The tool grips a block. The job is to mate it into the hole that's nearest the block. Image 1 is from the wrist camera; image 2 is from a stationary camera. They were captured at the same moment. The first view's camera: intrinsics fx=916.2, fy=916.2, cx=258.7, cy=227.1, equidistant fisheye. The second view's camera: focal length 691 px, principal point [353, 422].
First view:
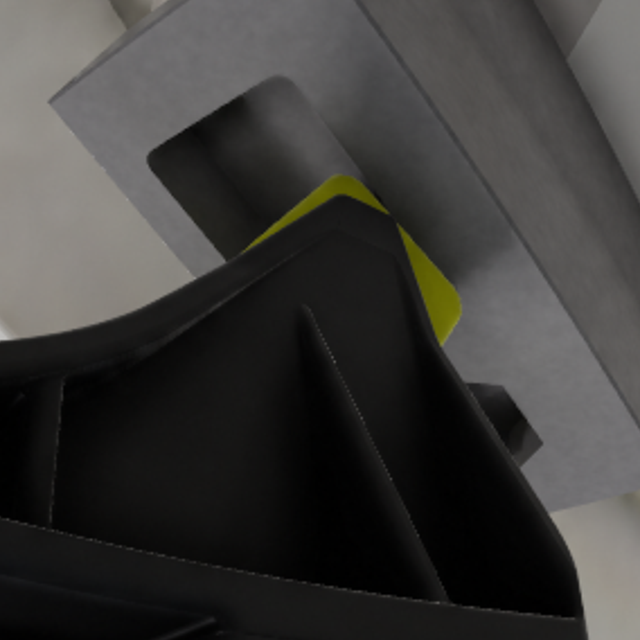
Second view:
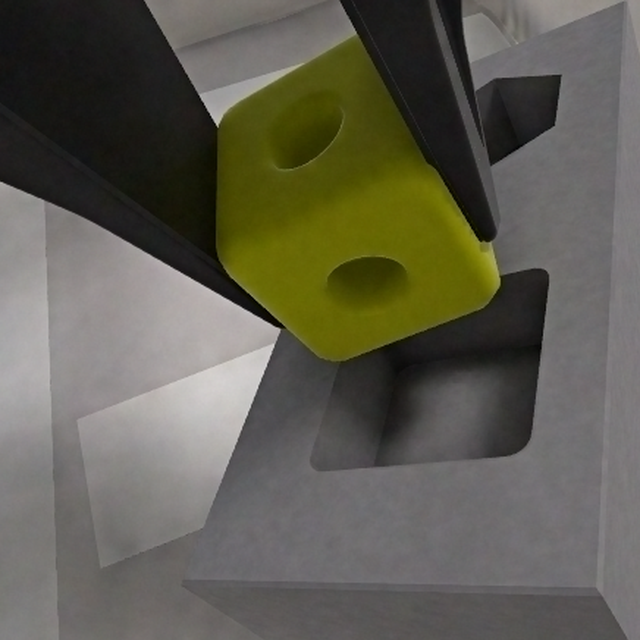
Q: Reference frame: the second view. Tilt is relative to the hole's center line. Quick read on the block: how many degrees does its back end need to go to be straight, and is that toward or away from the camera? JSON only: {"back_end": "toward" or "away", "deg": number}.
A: {"back_end": "away", "deg": 12}

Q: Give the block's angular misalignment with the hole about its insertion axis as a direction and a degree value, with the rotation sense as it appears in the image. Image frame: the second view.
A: anticlockwise 14 deg

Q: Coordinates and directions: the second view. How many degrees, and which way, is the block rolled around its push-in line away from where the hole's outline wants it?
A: 14° counterclockwise.

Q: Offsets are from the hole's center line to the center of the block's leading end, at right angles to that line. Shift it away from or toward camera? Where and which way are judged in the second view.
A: Toward

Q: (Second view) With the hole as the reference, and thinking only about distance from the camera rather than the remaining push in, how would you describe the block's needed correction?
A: Closer to the camera

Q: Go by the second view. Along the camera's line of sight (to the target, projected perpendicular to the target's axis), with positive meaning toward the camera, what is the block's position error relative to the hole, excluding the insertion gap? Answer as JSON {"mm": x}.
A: {"mm": -20.9}
